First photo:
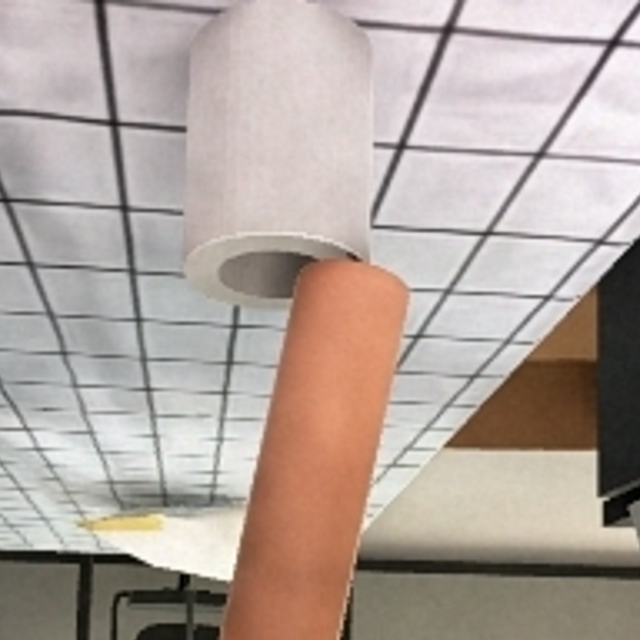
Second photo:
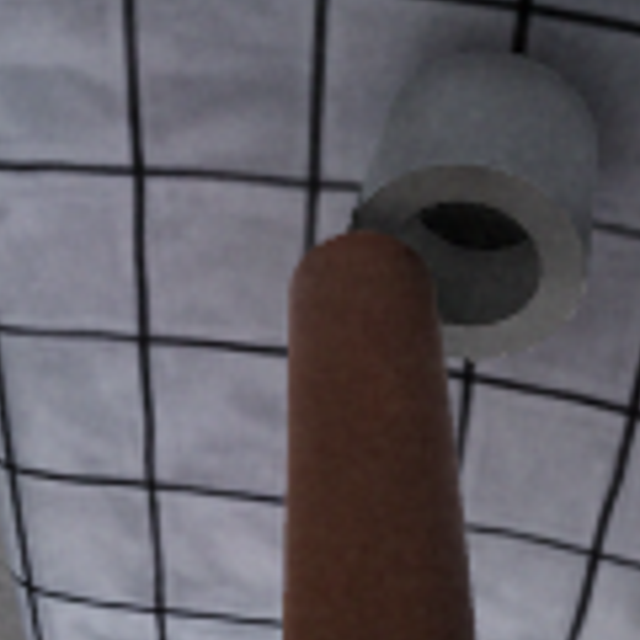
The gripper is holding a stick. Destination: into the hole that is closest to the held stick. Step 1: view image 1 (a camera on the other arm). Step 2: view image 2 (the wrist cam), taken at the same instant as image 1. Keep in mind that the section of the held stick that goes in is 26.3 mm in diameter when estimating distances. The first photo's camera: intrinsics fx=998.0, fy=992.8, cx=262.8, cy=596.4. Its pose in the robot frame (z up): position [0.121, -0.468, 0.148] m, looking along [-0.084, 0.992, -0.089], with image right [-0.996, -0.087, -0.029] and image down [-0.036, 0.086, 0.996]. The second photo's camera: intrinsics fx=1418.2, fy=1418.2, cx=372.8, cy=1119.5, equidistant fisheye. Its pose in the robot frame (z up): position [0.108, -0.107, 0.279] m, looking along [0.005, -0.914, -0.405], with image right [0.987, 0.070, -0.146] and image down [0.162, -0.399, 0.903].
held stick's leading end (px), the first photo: [354, 281]
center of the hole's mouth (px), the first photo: [275, 275]
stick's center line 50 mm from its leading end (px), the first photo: [311, 493]
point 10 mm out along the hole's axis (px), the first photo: [274, 317]
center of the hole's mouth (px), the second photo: [464, 265]
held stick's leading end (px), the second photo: [361, 287]
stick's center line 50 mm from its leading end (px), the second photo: [368, 449]
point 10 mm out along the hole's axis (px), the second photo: [458, 293]
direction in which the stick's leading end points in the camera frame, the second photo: [-0.02, -0.90, 0.43]
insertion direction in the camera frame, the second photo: [0.15, -0.90, 0.40]
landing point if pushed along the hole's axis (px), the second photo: [364, 279]
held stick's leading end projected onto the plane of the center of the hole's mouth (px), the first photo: [354, 269]
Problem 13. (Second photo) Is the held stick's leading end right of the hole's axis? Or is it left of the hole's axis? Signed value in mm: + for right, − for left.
-17
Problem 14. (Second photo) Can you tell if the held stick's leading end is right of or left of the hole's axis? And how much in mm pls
left, 17 mm
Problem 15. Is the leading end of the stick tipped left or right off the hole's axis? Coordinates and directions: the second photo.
left
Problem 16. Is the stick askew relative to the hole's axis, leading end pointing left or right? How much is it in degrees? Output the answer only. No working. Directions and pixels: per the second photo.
left, 9°
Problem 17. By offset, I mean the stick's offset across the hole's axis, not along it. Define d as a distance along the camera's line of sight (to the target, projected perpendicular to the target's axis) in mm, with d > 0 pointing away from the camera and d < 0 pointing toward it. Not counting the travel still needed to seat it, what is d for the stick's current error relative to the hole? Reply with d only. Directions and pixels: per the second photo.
8
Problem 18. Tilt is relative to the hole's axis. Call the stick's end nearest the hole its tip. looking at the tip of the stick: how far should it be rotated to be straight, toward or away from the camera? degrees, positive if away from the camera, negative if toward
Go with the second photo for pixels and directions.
-3°
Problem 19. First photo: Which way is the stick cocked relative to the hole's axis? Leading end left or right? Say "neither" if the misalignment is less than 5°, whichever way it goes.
right
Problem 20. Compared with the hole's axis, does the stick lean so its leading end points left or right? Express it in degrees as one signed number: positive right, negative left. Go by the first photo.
10
